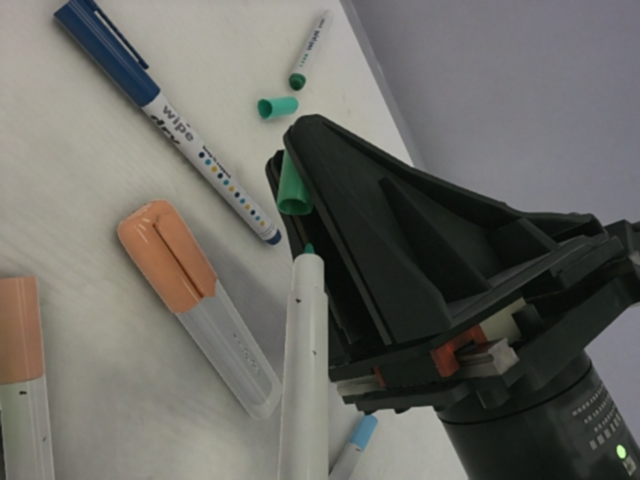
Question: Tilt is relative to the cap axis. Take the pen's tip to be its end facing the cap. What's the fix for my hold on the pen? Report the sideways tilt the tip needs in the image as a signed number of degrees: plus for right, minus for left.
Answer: 3°
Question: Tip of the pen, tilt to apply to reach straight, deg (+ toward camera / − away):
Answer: 7°
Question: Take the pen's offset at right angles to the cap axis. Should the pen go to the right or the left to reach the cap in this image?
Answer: The left
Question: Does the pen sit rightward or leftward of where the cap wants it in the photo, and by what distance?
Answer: Rightward, 6.3 mm
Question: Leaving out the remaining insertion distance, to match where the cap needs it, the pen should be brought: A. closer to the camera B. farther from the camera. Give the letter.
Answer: A
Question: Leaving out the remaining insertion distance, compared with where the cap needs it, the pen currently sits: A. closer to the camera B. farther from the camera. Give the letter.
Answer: B
